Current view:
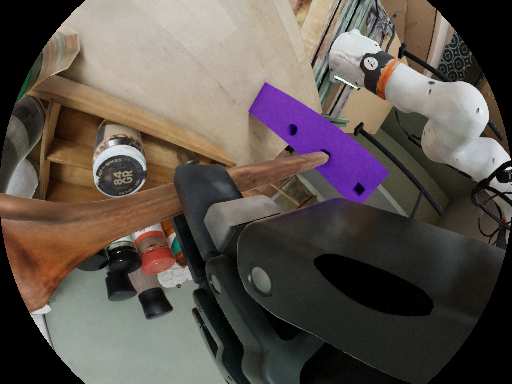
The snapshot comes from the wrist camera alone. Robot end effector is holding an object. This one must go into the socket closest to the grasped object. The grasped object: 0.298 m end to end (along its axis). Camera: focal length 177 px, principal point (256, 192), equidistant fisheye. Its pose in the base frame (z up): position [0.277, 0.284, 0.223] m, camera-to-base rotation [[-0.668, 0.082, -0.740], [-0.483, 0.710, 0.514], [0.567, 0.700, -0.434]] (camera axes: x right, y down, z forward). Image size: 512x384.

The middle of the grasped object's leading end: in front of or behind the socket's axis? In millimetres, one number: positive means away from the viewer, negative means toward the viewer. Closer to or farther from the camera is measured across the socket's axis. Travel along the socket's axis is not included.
-0.9

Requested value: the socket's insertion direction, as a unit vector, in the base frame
[-1.00, 0.00, 0.00]

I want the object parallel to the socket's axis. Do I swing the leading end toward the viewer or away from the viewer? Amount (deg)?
4° toward

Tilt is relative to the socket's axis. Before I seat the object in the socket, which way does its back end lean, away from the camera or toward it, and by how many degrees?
Toward the camera, by 4 degrees.

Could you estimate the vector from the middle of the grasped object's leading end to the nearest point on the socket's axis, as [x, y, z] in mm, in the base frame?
[0.0, -1.1, -1.6]

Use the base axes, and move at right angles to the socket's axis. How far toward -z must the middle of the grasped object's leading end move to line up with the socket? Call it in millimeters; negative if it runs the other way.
1.6

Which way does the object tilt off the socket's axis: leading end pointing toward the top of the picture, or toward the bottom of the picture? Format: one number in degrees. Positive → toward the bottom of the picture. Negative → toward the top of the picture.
-8

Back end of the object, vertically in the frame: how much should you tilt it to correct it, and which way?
8°, up
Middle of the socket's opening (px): (323, 156)
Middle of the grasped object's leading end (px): (323, 157)
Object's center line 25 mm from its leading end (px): (316, 159)

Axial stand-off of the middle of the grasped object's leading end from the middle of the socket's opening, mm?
Hard to tell at this size: roughly 0 to 6 mm. A closer look would settle it.
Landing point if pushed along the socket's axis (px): (323, 157)
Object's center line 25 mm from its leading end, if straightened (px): (315, 155)
